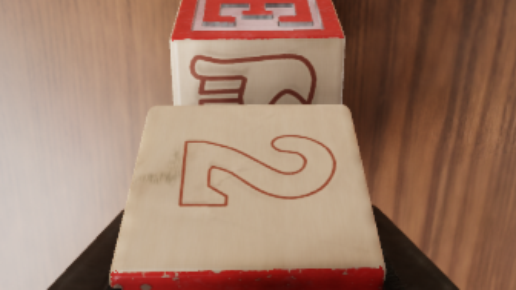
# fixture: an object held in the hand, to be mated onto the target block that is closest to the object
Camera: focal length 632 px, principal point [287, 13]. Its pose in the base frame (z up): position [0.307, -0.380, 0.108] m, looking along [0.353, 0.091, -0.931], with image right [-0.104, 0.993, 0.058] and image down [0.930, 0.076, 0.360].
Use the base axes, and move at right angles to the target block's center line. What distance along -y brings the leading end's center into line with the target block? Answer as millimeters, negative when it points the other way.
-1.2
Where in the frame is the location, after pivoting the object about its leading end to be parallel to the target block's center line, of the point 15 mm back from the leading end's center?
[250, 244]
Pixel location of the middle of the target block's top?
[258, 117]
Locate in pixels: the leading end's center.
[249, 178]
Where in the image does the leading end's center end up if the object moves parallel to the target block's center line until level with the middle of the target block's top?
[249, 140]
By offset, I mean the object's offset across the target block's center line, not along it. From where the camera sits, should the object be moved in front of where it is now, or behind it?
in front
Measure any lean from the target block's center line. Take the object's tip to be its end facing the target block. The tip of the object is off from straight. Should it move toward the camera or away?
away
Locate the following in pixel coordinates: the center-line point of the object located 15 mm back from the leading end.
[249, 254]
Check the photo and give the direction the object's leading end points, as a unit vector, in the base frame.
[-0.13, 0.00, -0.99]
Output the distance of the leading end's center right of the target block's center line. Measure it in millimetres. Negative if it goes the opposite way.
-1.6
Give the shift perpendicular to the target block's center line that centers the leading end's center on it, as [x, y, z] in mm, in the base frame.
[-4.7, 1.2, 0.0]
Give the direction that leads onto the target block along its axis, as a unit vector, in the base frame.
[0.00, 0.00, -1.00]
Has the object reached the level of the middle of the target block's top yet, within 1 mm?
No
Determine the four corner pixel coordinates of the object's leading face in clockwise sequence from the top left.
[147, 103], [350, 101], [337, 243], [160, 246]
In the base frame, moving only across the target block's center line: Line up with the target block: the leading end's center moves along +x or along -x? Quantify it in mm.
-x, 4.7 mm
